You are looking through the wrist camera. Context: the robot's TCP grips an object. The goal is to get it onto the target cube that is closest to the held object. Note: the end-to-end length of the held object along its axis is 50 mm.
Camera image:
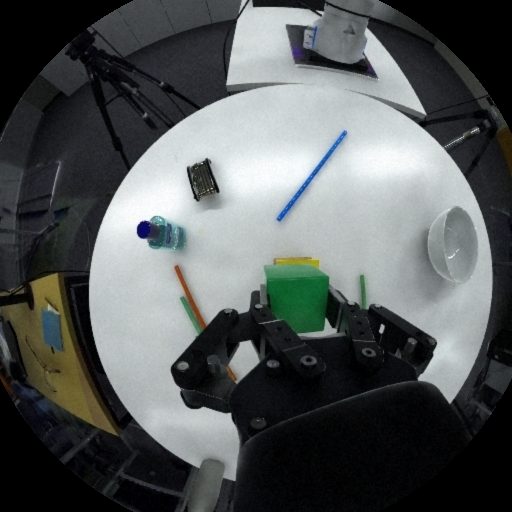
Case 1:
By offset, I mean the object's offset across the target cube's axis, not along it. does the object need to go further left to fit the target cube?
no
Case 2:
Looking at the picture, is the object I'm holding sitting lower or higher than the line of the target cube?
lower
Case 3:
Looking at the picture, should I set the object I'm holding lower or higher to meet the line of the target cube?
higher
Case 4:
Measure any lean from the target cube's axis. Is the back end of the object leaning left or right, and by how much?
Right, 5°
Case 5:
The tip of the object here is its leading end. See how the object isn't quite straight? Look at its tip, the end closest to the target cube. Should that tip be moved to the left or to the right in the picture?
Right
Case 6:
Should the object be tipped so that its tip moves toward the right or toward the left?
Its tip should move toward the right.
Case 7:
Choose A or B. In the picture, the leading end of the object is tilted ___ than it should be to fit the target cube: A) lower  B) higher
B
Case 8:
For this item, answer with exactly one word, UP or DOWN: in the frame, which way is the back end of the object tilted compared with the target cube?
DOWN
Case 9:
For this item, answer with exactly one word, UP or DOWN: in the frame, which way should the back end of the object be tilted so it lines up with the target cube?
UP
